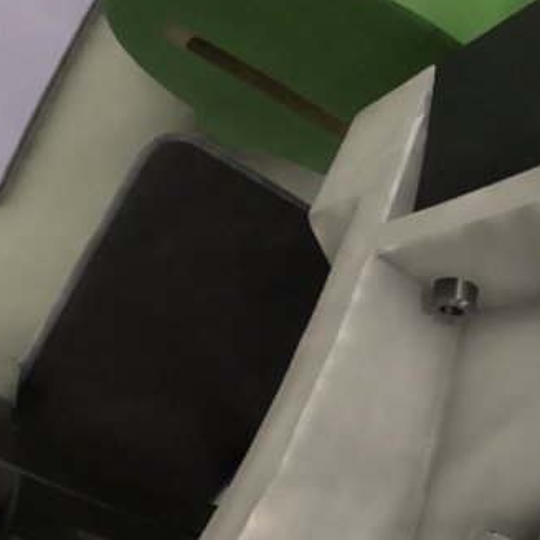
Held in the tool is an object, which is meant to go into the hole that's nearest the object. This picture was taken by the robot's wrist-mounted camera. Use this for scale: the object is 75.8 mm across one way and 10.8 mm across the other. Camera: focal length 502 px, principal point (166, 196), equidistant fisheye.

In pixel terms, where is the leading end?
(279, 186)
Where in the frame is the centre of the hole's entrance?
(310, 111)
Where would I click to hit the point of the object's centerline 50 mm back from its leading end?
(187, 340)
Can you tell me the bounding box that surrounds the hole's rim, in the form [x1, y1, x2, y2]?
[182, 34, 422, 175]
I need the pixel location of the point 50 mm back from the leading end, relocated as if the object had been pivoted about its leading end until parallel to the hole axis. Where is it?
(201, 353)
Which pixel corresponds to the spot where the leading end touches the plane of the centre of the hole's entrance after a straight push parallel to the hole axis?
(309, 116)
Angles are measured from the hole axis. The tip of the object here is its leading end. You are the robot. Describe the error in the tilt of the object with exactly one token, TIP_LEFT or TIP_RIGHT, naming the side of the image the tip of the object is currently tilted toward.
TIP_RIGHT
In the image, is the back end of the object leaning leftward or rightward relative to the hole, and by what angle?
Leftward, 6°
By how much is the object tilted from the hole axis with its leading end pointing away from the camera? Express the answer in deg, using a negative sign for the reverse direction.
-6
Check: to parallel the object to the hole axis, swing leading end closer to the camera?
no
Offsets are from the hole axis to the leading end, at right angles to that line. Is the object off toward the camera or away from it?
away
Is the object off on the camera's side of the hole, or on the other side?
the other side
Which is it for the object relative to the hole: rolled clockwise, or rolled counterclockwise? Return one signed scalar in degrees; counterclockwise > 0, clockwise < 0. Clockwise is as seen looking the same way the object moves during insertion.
0
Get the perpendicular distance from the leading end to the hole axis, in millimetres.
4.1 mm
